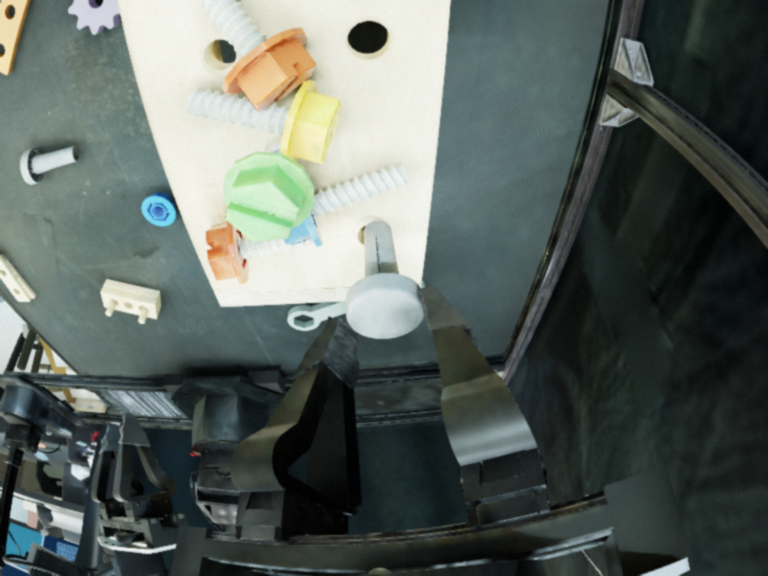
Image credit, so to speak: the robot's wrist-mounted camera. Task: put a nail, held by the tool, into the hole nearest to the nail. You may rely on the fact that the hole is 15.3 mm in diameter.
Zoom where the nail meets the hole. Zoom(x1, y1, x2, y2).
zoom(310, 210, 440, 340)
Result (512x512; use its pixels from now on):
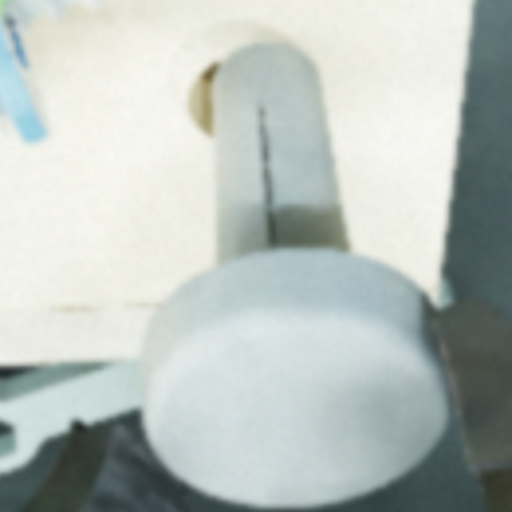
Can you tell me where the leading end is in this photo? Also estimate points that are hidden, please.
(266, 83)
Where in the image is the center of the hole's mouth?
(246, 101)
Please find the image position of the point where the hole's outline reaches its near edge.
(241, 55)
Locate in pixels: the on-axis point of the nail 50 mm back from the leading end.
(295, 387)
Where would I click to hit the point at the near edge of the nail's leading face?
(262, 40)
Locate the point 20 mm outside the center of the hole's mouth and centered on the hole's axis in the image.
(256, 209)
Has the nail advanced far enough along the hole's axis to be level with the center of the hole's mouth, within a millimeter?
yes
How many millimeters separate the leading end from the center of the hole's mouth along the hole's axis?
0.7 mm
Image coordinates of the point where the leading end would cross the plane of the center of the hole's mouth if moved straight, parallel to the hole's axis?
(266, 79)
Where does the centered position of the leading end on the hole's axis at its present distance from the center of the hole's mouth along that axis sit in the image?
(247, 104)
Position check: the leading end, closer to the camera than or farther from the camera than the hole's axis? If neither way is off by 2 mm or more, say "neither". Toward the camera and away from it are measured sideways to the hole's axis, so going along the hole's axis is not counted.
closer
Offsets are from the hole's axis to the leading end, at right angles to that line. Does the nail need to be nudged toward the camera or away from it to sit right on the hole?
Away from it
